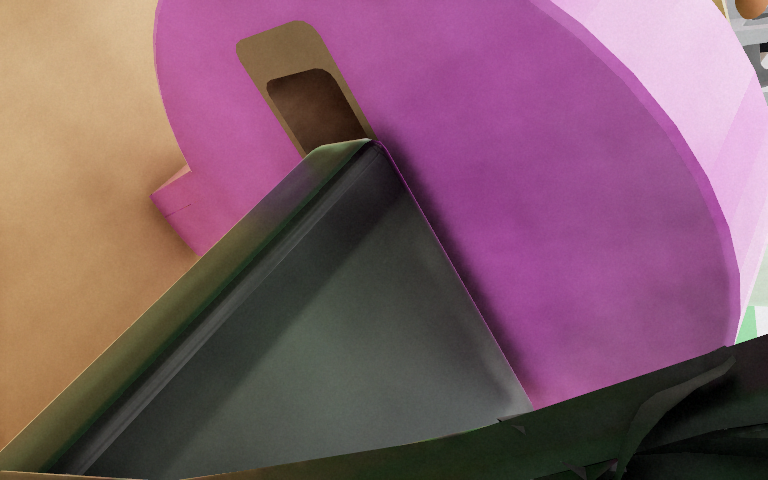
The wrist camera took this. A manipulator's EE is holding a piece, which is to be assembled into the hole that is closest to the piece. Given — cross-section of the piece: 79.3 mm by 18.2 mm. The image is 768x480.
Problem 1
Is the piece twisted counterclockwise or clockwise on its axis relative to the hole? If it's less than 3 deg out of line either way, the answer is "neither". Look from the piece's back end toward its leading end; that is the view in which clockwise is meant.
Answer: neither
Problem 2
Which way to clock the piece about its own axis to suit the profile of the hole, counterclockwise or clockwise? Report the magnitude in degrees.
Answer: clockwise, 2 deg
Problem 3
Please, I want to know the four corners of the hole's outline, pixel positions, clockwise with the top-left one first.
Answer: [260, 82], [327, 65], [497, 366], [432, 352]
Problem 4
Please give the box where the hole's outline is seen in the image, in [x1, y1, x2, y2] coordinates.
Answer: [260, 65, 497, 366]
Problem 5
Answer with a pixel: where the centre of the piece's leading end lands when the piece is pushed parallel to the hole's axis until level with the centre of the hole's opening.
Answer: [448, 278]
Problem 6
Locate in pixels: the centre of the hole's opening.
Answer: [390, 238]
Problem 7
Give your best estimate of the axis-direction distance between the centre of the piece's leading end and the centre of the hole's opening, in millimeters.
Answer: 3.2 mm
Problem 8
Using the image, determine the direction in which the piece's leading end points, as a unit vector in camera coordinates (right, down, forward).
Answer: [0.55, -0.66, 0.52]
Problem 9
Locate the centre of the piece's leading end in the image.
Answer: [441, 288]
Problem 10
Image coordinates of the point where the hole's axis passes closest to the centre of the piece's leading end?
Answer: [382, 248]
